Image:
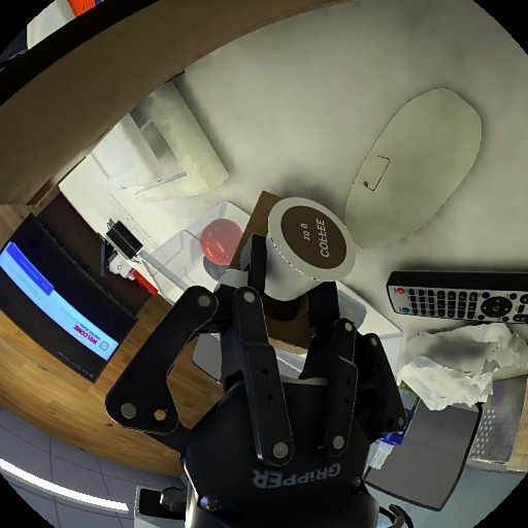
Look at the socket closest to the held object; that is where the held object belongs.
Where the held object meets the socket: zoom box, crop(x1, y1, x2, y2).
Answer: crop(210, 200, 370, 360)
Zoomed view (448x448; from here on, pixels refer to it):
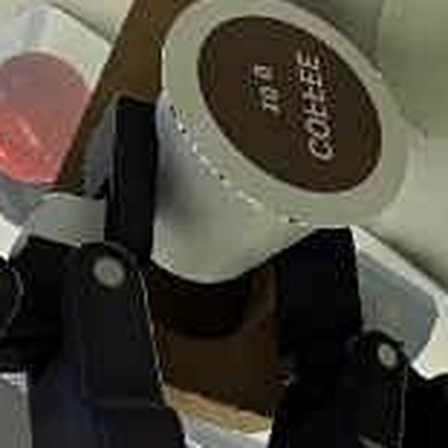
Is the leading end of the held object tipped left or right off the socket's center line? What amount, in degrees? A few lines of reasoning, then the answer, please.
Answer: Leading end at (195, 208)
30 mm back along its center line: (257, 140)
If it were straight, that would be at (234, 151)
The difference has a component of 25.0 px right
At about 4.94 px/mm, that's 25.0 / 4.94 = 5.1 mm
Its tail end leans asin(5.1 / 30) = 10° that way, so its leading end points left
Answer: left, 10°
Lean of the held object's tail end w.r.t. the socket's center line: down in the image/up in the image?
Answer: up
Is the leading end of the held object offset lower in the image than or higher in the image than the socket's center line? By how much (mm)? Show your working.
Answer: Leading end at (195, 208), socket at (203, 251)
Gap along the axis ≈ 7.9 mm
Pushed straight in, it lands at (187, 220)
Its miss has a component of 29.6 px up in the image
Scale that way ≈ 3.94 px/mm
Offset = 29.6 / 3.94 = 7.5 mm
Answer: higher, 7.5 mm
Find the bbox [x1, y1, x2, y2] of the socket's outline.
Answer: [114, 170, 286, 339]
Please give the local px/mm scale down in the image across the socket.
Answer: 4.0
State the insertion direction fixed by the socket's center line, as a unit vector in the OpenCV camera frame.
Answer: [-0.19, 0.40, 0.90]
